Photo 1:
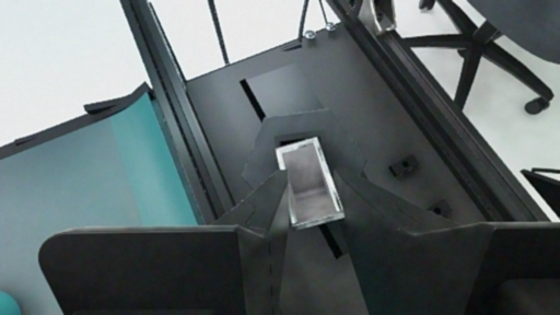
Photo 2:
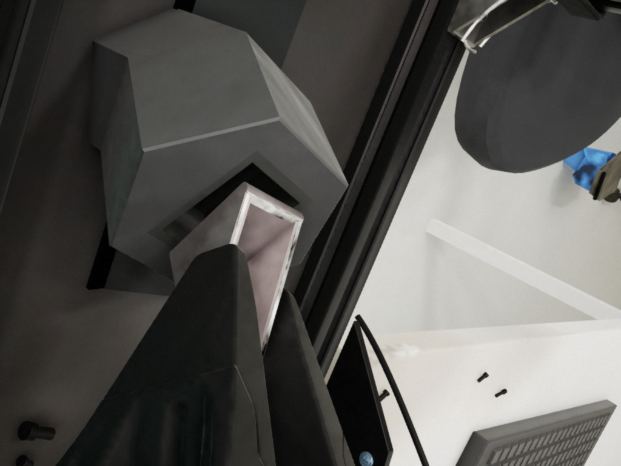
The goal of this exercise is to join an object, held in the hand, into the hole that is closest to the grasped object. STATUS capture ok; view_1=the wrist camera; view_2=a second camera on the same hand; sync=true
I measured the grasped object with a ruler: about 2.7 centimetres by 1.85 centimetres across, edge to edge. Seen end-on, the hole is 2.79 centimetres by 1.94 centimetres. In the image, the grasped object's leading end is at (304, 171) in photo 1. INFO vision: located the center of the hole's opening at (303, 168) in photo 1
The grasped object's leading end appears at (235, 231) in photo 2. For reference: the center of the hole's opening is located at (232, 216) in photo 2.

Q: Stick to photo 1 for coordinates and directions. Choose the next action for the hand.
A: Twist the object 9° clockwise, as seen from its back end. Then guide it straight in.
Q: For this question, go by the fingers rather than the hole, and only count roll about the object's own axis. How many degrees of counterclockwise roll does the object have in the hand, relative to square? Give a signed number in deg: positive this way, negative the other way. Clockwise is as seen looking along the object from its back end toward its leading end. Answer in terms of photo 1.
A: 15
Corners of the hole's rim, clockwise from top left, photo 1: (278, 141), (320, 136), (327, 194), (286, 199)
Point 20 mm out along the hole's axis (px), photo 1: (305, 178)
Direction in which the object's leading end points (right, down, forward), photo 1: [0.03, -0.15, 0.99]
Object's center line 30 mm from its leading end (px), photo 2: (264, 335)
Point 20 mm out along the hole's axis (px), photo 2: (249, 279)
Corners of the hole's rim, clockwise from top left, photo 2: (161, 229), (252, 162), (300, 203), (214, 262)
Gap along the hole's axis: 5.2 mm
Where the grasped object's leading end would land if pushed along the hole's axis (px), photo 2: (231, 216)
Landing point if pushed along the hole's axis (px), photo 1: (303, 168)
